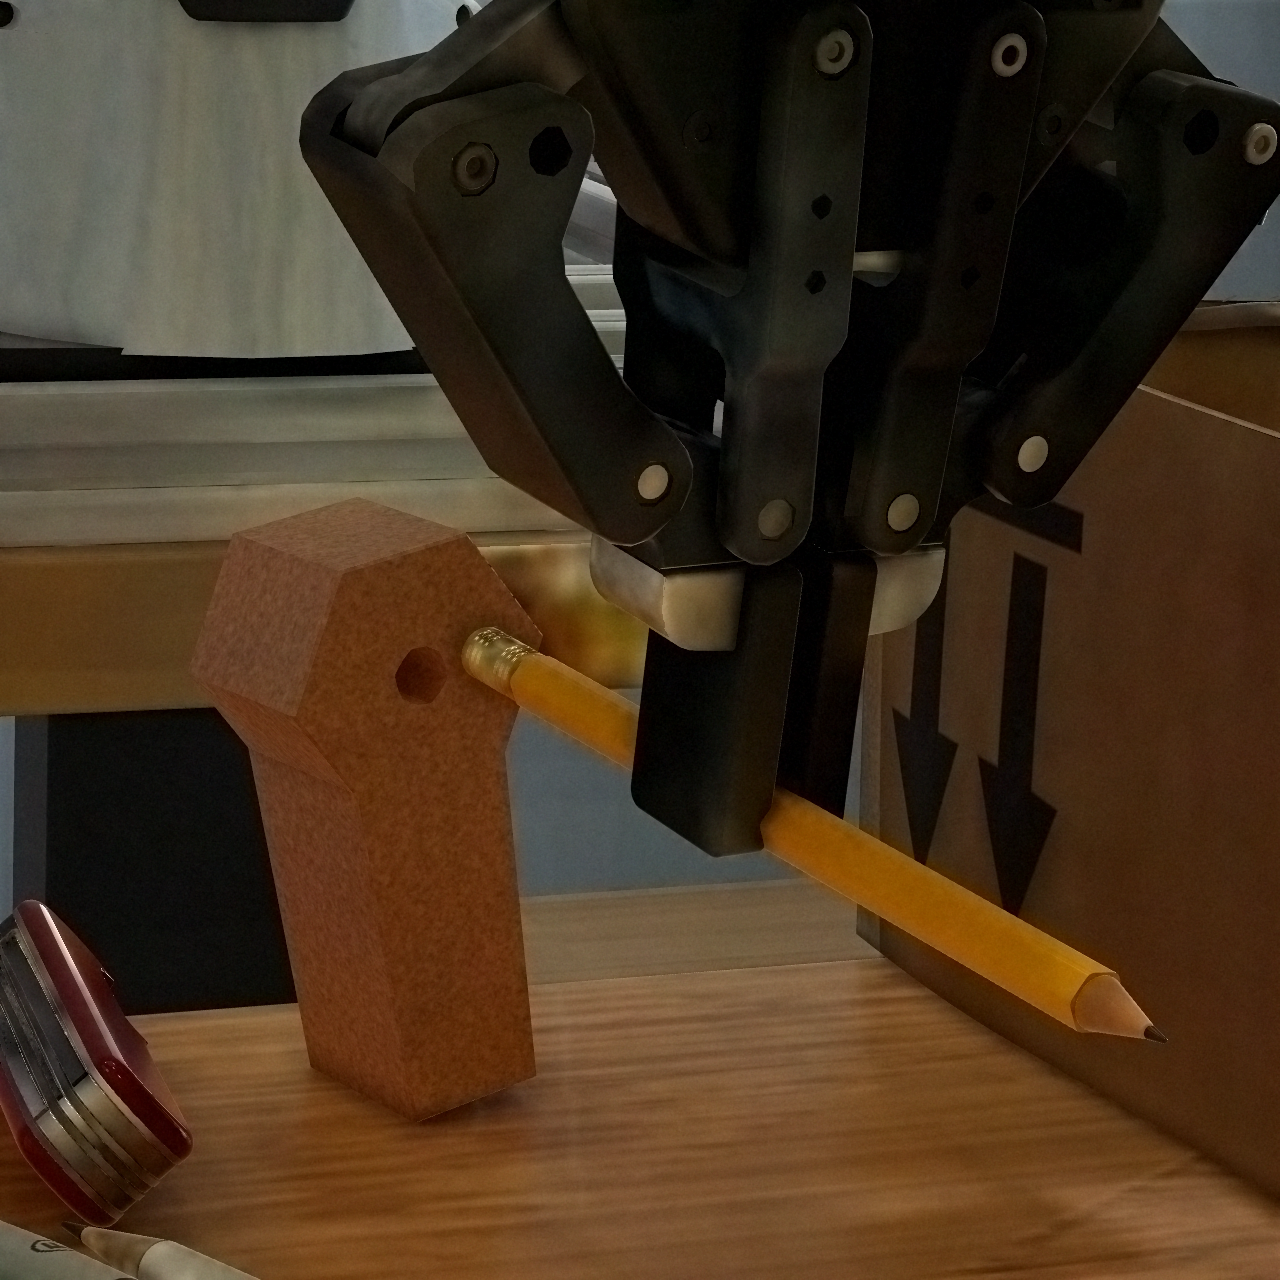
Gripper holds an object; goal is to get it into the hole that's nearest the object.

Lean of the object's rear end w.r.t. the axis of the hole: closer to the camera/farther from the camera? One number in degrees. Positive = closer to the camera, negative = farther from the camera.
0
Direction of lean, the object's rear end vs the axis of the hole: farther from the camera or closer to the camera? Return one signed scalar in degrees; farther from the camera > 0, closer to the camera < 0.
0
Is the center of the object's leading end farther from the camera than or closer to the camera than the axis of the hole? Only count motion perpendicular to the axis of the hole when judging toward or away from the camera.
closer
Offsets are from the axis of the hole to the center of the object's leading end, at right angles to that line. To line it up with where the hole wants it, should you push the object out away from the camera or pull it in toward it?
Push out
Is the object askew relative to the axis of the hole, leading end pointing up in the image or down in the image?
up
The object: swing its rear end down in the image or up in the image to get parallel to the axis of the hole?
up
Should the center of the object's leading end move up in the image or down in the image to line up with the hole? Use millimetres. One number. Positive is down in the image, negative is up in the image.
6
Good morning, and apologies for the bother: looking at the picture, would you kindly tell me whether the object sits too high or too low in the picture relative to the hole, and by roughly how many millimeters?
Too high, by 6 mm
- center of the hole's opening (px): (421, 675)
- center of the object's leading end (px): (484, 651)
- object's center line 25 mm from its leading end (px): (580, 706)
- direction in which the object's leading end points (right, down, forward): [-0.53, -0.29, 0.80]
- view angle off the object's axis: 35 degrees
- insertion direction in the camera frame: [-0.57, -0.20, 0.80]
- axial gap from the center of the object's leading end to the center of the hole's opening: 16 mm
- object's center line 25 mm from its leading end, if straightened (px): (588, 689)
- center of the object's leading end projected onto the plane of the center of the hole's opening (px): (421, 627)
